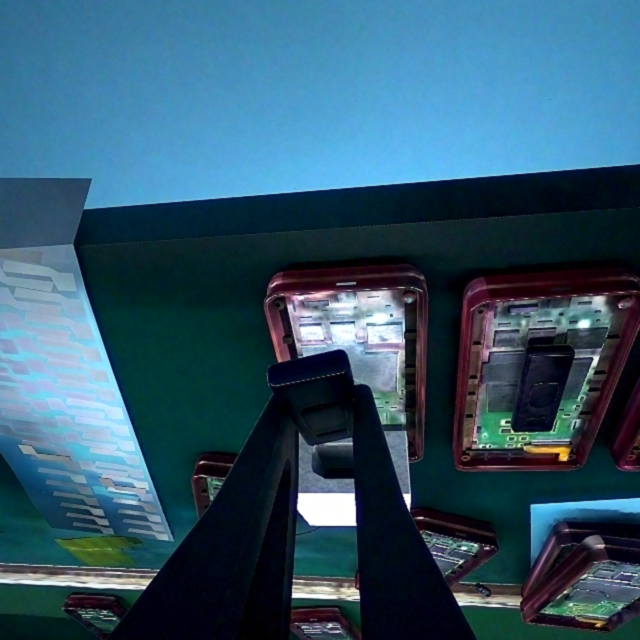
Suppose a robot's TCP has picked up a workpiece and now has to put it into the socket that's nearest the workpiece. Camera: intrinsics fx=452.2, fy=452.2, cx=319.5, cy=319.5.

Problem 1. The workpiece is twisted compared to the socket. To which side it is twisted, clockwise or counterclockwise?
Counterclockwise
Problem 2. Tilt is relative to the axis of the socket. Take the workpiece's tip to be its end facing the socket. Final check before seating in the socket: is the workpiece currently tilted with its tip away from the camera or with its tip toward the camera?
It is tilted with its tip 5° away from the camera.
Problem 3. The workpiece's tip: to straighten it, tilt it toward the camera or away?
Toward, by 5°.
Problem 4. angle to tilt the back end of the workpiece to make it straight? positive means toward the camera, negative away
-5°
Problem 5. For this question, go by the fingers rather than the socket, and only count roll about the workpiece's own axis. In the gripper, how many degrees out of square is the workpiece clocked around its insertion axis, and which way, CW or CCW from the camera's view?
11° CCW
